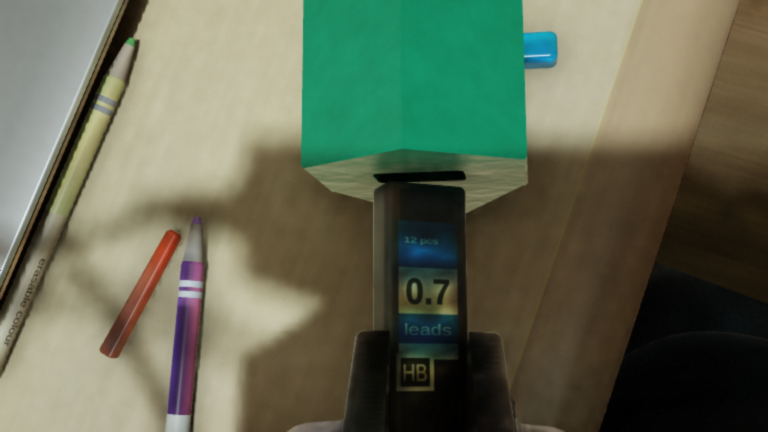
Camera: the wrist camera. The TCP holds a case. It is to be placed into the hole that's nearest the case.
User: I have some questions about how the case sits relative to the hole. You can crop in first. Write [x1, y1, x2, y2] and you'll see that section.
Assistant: [260, 2, 690, 432]
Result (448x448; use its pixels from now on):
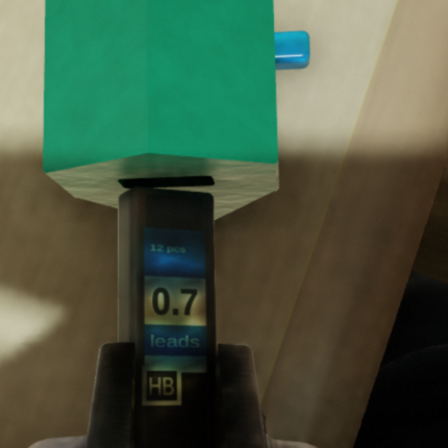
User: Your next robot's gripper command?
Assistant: Roll the case 31° anticlockwise, as seen from its back end. Then push it straight in.
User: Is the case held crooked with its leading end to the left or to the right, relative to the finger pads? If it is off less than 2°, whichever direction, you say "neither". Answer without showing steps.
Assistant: neither
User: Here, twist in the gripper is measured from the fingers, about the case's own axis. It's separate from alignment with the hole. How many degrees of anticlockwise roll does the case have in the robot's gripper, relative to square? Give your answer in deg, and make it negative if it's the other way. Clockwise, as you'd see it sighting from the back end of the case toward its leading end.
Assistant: -23
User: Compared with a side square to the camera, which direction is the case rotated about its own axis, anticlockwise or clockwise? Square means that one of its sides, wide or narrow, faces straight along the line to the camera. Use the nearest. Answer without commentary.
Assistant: clockwise
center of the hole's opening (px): (166, 182)
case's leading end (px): (165, 192)
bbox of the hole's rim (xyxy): [116, 175, 215, 188]
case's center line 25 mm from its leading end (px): (166, 312)
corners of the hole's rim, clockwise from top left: (116, 179), (211, 175), (215, 185), (124, 188)
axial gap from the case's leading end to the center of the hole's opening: 2 mm
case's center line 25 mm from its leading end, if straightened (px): (166, 312)
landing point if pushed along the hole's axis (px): (165, 182)
